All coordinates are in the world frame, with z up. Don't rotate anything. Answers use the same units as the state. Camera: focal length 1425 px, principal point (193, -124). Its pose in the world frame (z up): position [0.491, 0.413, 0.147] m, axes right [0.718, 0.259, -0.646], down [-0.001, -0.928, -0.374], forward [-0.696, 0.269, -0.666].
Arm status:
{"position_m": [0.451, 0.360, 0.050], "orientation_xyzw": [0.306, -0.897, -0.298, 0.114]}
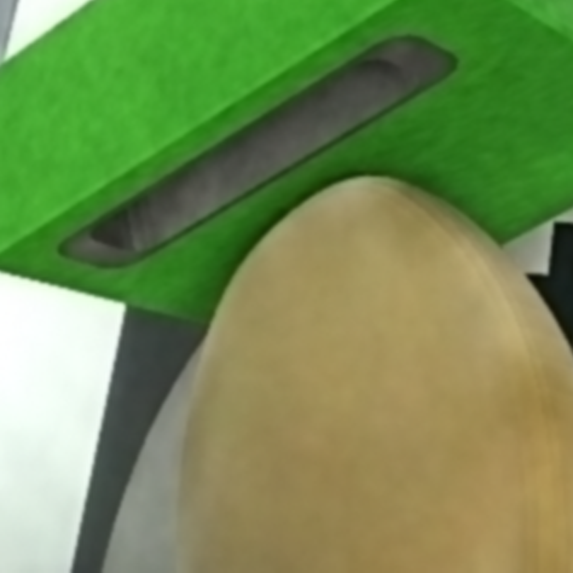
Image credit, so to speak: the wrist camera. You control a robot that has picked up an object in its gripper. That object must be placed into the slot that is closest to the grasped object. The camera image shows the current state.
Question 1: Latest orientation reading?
[0.306, -0.897, -0.298, 0.114]
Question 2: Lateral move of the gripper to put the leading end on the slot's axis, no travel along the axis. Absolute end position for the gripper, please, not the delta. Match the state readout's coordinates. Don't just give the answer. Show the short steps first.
Now at [0.451, 0.360, 0.050]
Move by [0.002, 0.001, 0.012]
x: 0.451 + 0.002 = 0.453
y: 0.360 + 0.001 = 0.361
z: 0.050 + 0.012 = 0.062
Final answer: [0.453, 0.361, 0.062]
